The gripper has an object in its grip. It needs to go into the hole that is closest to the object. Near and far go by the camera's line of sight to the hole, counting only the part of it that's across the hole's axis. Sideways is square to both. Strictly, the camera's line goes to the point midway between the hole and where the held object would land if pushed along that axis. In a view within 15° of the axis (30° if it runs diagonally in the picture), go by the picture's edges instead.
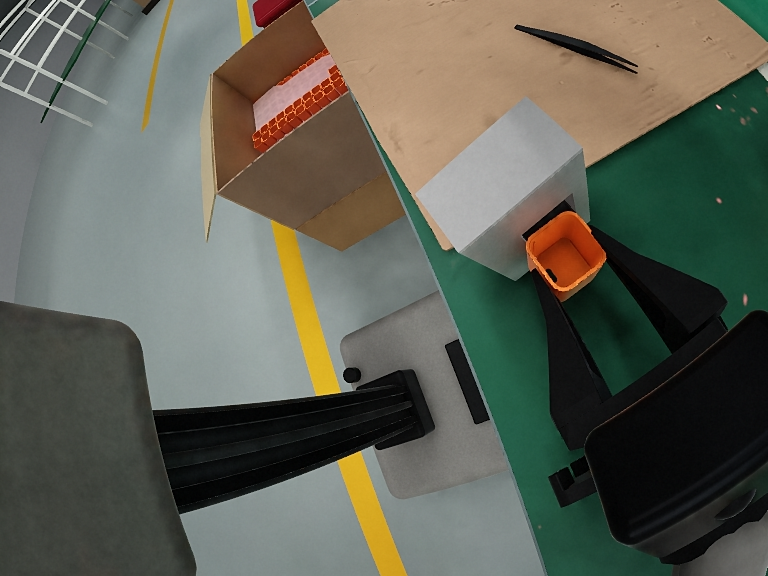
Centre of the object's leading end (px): [545, 235]
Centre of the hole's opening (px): [551, 224]
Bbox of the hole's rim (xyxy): [520, 192, 576, 250]
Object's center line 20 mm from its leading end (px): [568, 265]
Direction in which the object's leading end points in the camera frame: [-0.47, -0.79, 0.39]
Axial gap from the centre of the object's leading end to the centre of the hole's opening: 2.3 mm
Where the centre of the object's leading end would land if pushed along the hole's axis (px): [542, 232]
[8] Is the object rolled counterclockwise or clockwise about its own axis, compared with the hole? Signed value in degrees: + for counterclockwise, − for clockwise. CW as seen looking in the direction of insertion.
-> -11
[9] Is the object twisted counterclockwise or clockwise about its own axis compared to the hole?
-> Clockwise
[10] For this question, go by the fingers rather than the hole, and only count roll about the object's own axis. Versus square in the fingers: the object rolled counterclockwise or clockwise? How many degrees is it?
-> 11° clockwise
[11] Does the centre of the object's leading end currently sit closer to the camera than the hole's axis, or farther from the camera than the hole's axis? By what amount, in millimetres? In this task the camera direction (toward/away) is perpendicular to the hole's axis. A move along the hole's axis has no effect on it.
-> 1.6 mm farther
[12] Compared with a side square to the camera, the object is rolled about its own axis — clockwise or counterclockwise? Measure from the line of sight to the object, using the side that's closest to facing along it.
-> Clockwise
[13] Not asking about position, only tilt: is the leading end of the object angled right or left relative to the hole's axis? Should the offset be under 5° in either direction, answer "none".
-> none
